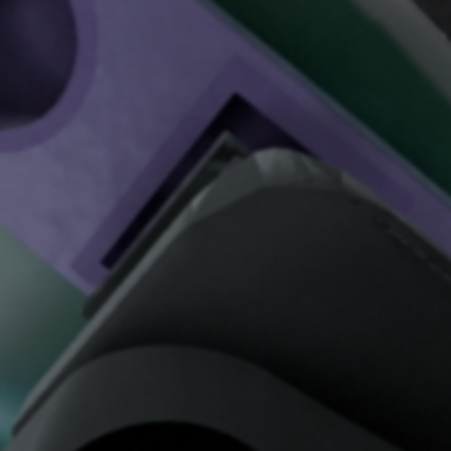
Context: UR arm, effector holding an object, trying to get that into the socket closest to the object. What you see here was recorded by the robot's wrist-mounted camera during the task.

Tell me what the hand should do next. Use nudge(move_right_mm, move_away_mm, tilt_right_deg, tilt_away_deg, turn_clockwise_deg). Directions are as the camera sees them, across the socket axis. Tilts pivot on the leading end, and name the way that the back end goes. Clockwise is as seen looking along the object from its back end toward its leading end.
nudge(1.3, -5.3, -14, -3, -1)
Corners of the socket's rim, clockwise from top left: (235, 90), (382, 208), (237, 362), (99, 262)
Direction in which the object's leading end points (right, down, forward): [-0.21, -0.24, 0.95]
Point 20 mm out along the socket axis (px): (228, 276)
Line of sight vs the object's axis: 32.0 deg
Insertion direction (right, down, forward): [0.02, -0.13, 0.99]
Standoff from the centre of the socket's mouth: 8 mm
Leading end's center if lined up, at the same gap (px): (233, 252)
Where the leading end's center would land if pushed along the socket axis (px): (226, 258)
